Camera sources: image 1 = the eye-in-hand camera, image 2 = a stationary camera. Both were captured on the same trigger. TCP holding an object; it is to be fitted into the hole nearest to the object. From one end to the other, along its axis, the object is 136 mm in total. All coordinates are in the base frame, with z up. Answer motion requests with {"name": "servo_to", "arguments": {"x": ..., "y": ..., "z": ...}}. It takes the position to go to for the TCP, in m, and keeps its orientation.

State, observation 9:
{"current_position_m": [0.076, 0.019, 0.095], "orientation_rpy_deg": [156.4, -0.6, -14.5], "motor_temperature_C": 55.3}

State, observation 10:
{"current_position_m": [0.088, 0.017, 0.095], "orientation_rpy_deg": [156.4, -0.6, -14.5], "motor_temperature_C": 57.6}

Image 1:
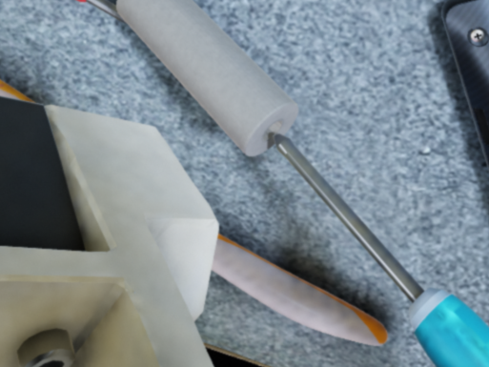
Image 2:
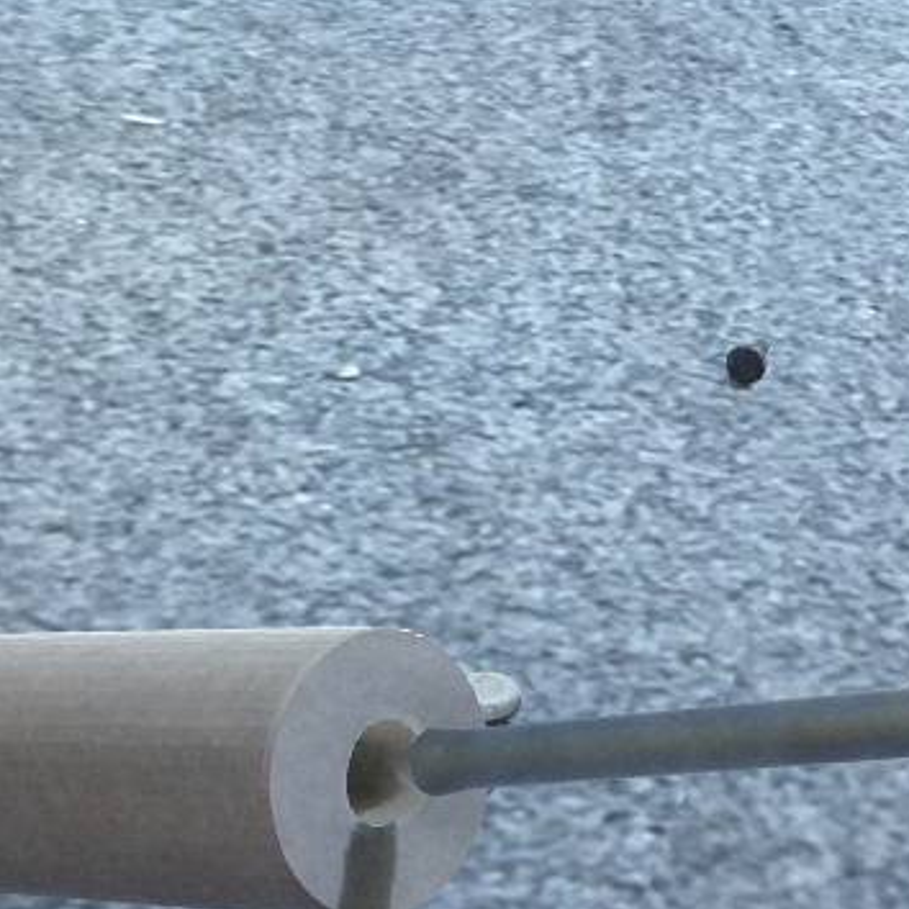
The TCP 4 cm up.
{"name": "servo_to", "arguments": {"x": 0.088, "y": 0.017, "z": 0.135}}
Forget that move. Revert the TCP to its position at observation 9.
{"name": "servo_to", "arguments": {"x": 0.076, "y": 0.019, "z": 0.095}}
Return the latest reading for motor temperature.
57.6 C
